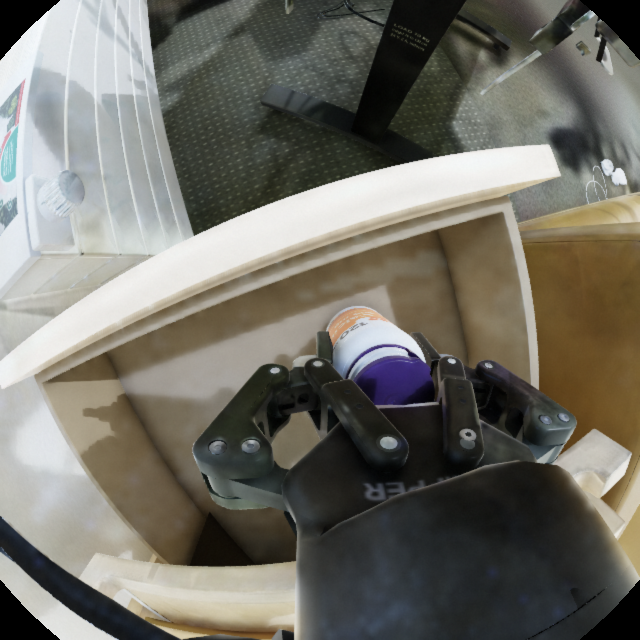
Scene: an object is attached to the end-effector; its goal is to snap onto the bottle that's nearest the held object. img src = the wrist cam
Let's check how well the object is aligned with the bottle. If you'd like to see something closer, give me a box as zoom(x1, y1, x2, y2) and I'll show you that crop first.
zoom(330, 320, 460, 450)
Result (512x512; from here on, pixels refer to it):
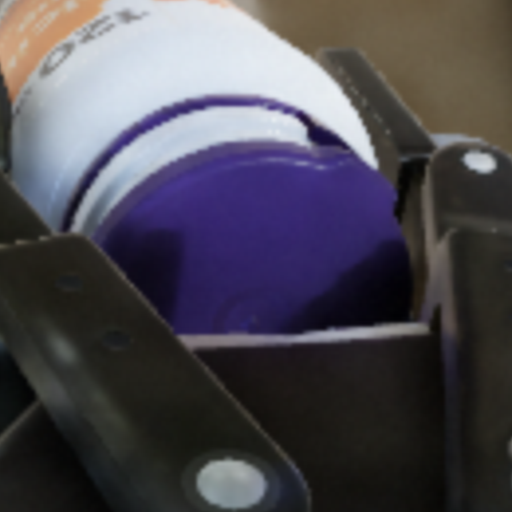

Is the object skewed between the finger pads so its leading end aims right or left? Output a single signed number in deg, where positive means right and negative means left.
-1.7

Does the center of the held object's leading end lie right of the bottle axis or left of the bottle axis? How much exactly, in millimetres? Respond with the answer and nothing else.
left, 0.1 mm

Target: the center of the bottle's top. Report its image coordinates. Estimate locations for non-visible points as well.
(238, 287)

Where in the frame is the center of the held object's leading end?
(243, 301)

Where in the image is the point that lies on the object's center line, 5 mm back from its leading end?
(255, 321)

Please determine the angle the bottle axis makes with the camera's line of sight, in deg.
29.7°

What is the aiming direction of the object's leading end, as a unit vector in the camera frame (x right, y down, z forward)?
[-0.04, -0.17, 0.98]

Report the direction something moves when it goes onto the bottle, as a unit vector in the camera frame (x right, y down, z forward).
[-0.03, -0.18, 0.98]

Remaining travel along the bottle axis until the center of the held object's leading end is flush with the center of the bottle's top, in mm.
2.7 mm

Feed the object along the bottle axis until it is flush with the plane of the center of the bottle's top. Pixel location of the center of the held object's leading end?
(237, 291)
